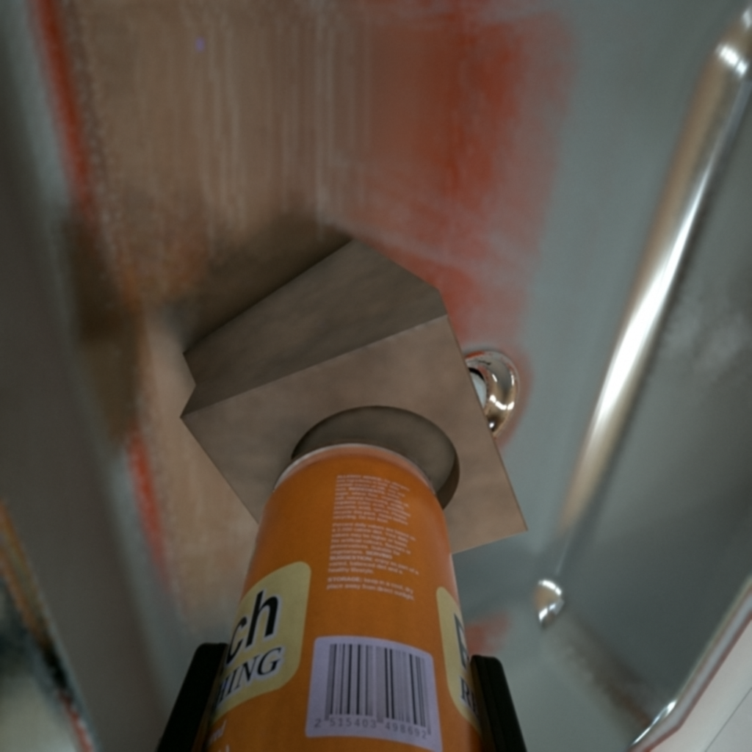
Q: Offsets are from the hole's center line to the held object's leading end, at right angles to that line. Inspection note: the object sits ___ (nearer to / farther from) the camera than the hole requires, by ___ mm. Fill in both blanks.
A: Farther from, 6.5 mm

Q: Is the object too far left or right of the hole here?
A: left

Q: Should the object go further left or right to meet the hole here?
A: right

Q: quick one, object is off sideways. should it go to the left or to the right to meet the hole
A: to the right
